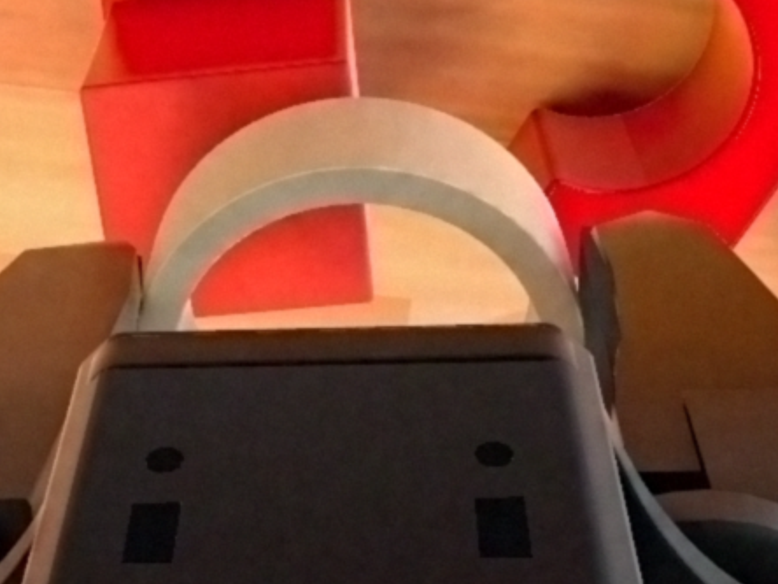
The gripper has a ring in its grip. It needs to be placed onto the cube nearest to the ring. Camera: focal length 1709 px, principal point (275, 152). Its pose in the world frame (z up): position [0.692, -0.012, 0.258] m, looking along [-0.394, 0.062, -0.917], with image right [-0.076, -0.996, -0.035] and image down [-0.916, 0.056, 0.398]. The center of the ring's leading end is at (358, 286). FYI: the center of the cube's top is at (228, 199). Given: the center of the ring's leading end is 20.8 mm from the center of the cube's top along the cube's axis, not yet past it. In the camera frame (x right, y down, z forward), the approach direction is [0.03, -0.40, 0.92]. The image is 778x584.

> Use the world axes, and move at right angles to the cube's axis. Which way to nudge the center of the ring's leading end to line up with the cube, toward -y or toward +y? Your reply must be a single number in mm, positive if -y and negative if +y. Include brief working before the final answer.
Move to the right ≈ -13.9 mm, along [-0.13, -0.99, 0.00]
Move further from the camera ≈ 1.3 mm, along [-0.99, 0.13, 0.00]
y: -13.9 × -0.99 + 1.3 × 0.13 = 13.9 mm
So: -13.9
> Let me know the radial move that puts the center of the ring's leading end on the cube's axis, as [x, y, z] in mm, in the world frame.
[0.5, 14.0, 0.0]
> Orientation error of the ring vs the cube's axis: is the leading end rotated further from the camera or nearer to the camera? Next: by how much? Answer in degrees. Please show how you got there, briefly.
Leading end at (358, 286)
10 mm back along its center line: (358, 341)
If it were straight, that would be at (359, 337)
The difference has a component of 3.5 px further from the camera
At about 9.46 px/mm, that's 3.5 / 9.46 = 0.4 mm
Its rear end leans asin(0.4 / 10) = 2° that way, so its leading end points nearer to the camera
So: nearer, 2°
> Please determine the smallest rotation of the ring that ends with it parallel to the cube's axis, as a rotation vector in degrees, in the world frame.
[1, 2, 0]
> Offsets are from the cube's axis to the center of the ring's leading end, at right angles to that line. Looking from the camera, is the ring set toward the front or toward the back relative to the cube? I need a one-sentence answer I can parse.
It is set toward the front.
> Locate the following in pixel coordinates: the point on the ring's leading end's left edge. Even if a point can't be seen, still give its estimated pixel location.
(150, 273)
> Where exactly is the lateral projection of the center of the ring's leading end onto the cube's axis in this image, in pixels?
(216, 289)
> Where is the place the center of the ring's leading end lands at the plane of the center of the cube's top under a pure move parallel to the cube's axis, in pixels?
(356, 197)
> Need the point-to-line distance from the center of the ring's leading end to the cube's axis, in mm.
14.0 mm
